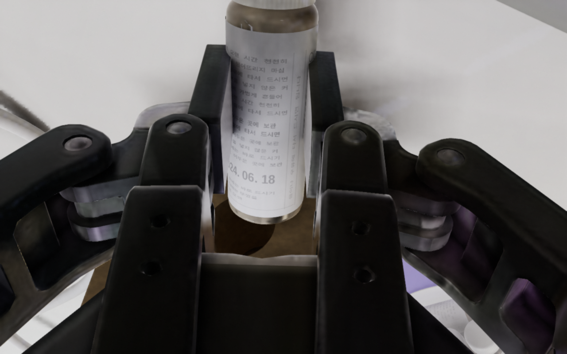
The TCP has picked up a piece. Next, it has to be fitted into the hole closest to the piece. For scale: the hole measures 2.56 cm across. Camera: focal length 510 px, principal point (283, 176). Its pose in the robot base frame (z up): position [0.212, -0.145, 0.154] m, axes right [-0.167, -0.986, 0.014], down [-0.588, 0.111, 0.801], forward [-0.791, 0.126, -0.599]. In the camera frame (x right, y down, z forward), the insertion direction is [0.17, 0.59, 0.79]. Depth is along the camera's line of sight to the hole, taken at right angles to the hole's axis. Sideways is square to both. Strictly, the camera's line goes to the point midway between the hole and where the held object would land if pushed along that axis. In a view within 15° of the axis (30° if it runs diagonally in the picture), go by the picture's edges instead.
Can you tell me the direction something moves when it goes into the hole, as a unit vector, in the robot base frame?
[-1.00, 0.00, 0.00]

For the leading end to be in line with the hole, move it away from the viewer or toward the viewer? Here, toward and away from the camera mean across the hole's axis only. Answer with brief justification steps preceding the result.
Leading end at (265, 203), hole at (239, 225)
Gap along the axis ≈ 16.8 mm
Pushed straight in, it lands at (274, 230)
Its miss has a component of 18.2 px toward the viewer
Scale that way ≈ 2.39 px/mm
Offset = 18.2 / 2.39 = 7.6 mm
Answer: away

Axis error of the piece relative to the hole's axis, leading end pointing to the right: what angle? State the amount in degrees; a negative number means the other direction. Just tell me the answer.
-18

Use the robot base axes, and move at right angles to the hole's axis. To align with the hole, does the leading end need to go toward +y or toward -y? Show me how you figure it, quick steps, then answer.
Move to the right ≈ -10.6 mm, along [0.00, -0.94, -0.34]
Move away from the viewer ≈ 7.6 mm, along [0.00, 0.34, -0.94]
y: -10.6 × -0.94 + 7.6 × 0.34 = 12.5 mm
Answer: +y

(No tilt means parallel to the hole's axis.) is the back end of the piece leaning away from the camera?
yes
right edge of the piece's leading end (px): (299, 199)
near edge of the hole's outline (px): (251, 254)
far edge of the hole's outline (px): (229, 198)
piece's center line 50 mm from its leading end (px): (270, 52)
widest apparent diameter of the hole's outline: 73 px
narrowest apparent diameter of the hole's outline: 60 px
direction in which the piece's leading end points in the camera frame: [-0.05, 0.83, 0.55]
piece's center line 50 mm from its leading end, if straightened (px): (225, 91)
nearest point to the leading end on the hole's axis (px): (227, 198)
